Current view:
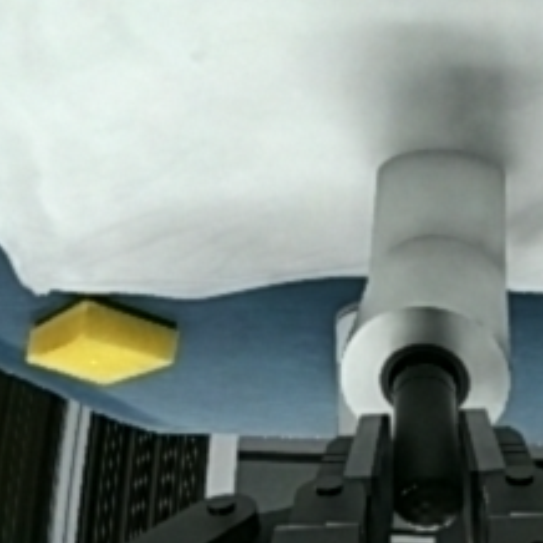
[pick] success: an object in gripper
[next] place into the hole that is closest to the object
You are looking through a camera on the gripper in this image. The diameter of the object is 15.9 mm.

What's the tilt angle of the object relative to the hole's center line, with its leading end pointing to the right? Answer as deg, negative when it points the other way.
-6
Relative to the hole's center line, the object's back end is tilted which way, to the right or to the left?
Right
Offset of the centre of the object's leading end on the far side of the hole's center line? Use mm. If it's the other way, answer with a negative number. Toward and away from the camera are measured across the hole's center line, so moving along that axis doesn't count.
-0.5
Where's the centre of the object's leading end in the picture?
[423, 390]
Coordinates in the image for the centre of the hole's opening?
[424, 383]
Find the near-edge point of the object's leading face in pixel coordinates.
[427, 363]
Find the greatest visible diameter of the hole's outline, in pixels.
73 px
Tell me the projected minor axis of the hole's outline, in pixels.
61 px
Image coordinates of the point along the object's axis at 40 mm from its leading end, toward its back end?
[427, 492]
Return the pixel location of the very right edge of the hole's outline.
[460, 388]
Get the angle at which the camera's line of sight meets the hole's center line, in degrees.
33°
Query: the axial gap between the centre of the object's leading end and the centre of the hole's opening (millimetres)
4.1 mm
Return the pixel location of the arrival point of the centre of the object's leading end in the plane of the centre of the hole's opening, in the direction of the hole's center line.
[425, 381]
